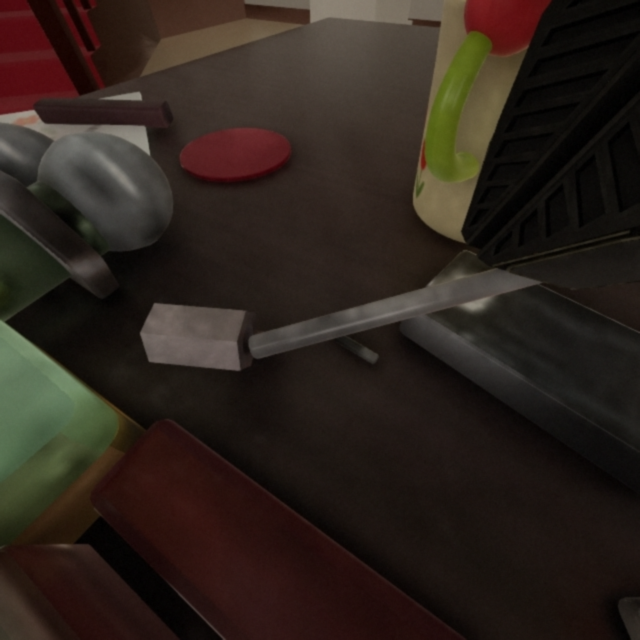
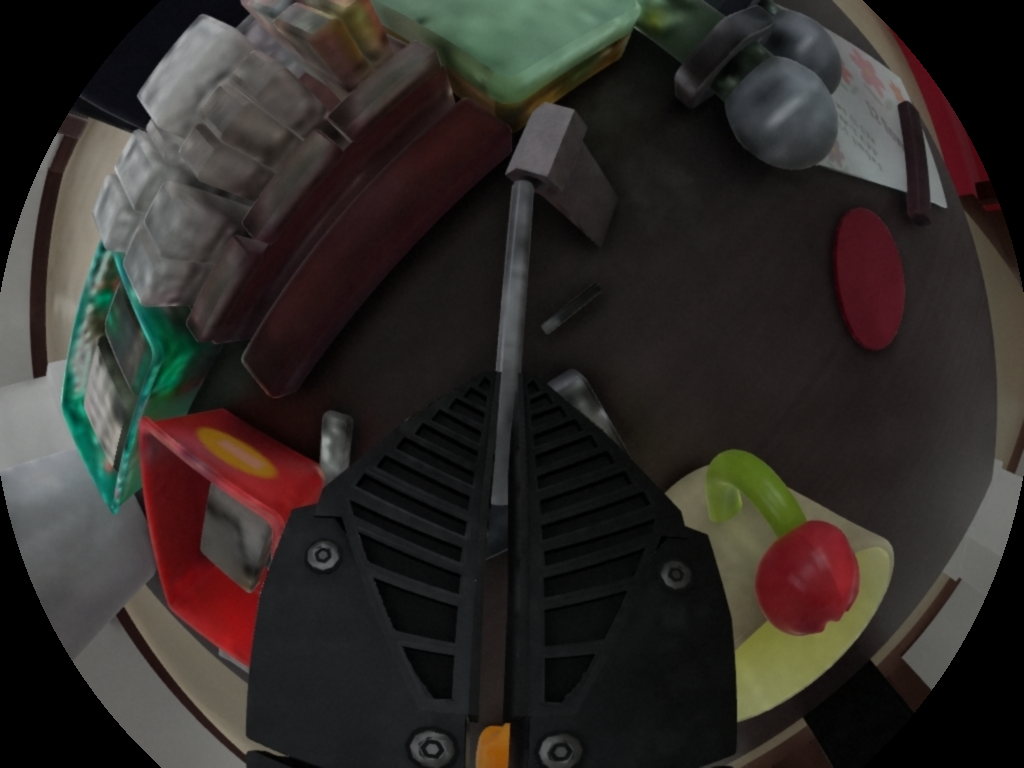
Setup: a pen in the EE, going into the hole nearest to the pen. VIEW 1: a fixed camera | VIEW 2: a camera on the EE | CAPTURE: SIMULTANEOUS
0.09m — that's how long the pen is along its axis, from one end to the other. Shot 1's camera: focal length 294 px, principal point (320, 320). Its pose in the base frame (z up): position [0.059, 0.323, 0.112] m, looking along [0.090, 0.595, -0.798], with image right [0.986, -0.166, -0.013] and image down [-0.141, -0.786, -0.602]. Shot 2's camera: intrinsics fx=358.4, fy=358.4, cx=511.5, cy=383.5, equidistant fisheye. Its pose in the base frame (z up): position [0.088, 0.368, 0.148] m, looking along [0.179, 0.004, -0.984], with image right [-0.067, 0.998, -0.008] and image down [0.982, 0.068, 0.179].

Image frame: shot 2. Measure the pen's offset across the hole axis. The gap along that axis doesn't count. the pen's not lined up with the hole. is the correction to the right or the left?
to the right
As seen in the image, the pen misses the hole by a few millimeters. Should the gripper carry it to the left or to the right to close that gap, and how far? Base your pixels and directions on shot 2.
To the right, 2.6 mm
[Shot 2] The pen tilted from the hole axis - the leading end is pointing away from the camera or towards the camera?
Away
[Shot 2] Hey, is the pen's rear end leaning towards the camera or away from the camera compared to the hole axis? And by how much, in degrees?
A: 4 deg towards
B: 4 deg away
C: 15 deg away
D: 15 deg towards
D
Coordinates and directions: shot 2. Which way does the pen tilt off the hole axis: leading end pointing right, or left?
Left
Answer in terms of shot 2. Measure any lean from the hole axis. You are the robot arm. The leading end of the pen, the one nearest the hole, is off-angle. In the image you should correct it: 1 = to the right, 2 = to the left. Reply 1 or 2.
1
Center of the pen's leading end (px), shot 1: (252, 347)
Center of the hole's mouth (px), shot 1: (248, 339)
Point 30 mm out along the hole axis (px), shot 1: (357, 349)
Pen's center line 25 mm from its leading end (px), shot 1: (341, 323)
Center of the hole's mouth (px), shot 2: (533, 183)
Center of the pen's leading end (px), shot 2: (523, 184)
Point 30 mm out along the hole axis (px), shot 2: (498, 273)
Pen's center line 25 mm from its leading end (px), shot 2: (517, 259)
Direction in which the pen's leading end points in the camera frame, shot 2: [0.08, -1.00, 0.04]
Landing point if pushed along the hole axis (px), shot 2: (525, 180)
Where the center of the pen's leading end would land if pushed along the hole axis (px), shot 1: (245, 347)
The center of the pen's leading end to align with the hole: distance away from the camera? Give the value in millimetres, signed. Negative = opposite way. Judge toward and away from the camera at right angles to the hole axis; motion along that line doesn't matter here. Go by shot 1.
1.5
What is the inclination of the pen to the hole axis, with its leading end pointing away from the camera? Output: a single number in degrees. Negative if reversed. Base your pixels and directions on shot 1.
3
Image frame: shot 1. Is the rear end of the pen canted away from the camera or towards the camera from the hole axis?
Towards
